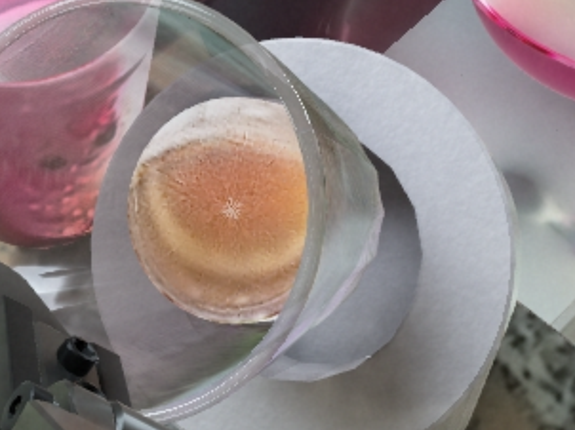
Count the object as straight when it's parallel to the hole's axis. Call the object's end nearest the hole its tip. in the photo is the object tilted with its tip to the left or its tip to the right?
right

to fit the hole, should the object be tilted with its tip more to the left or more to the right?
left

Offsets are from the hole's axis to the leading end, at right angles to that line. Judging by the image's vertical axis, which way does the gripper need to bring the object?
Down

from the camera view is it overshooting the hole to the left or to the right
to the left
